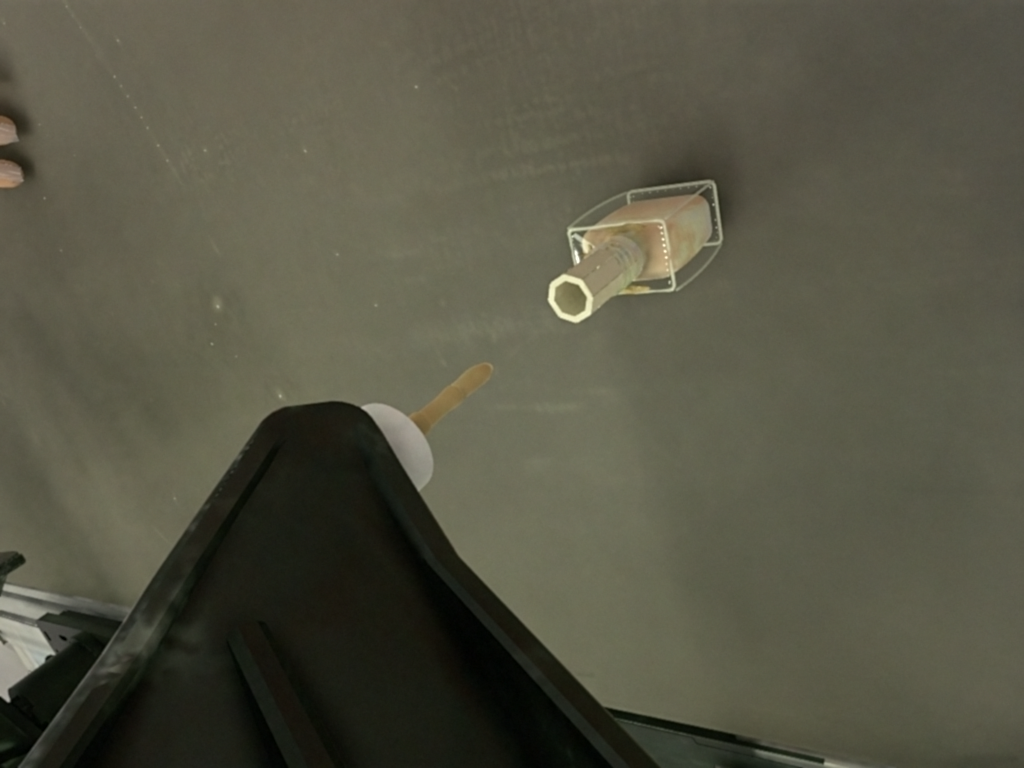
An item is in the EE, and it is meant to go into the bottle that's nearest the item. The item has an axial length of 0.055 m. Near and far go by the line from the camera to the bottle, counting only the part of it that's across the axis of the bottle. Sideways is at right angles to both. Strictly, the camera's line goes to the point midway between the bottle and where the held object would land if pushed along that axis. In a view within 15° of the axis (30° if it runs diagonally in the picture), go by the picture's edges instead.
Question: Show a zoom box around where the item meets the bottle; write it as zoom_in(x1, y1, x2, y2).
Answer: zoom_in(260, 200, 630, 570)
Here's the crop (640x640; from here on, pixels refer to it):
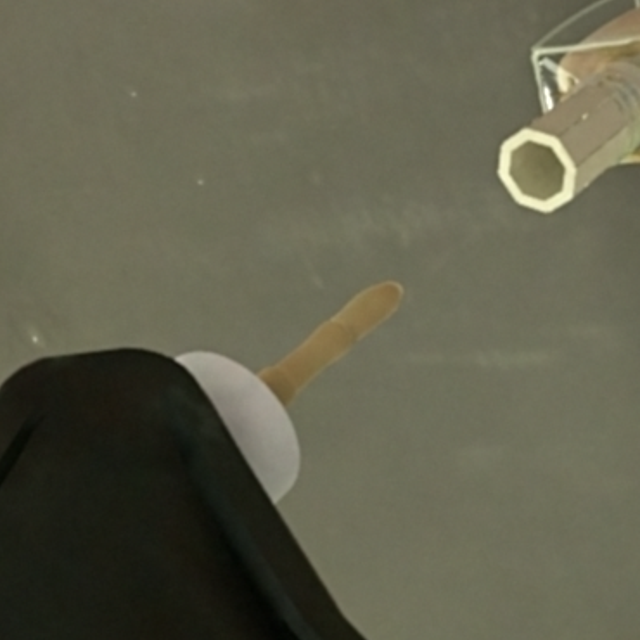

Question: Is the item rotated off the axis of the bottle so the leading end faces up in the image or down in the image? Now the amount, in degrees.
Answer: 1 deg up

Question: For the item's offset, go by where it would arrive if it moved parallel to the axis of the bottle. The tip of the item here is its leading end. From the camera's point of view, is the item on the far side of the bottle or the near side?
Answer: The near side

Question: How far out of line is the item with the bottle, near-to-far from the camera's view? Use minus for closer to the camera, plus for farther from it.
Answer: -4.5 mm
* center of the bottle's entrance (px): (536, 170)
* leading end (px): (392, 289)
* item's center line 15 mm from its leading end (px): (308, 360)
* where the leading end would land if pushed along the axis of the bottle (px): (562, 154)
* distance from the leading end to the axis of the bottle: 4.5 mm
